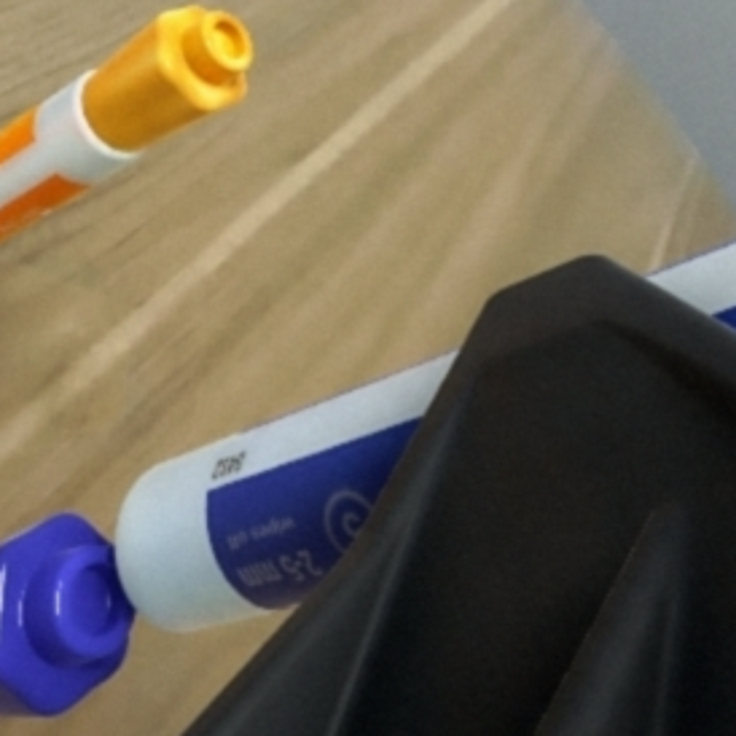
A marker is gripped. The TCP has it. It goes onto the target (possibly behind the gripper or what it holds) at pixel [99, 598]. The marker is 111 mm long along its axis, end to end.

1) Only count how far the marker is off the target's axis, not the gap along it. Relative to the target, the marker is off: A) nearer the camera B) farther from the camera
B

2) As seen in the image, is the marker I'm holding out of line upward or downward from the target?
upward

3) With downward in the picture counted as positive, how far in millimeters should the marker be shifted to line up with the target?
+3.0 mm

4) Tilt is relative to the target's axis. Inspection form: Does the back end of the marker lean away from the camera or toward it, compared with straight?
The back end leans 4° toward the camera.
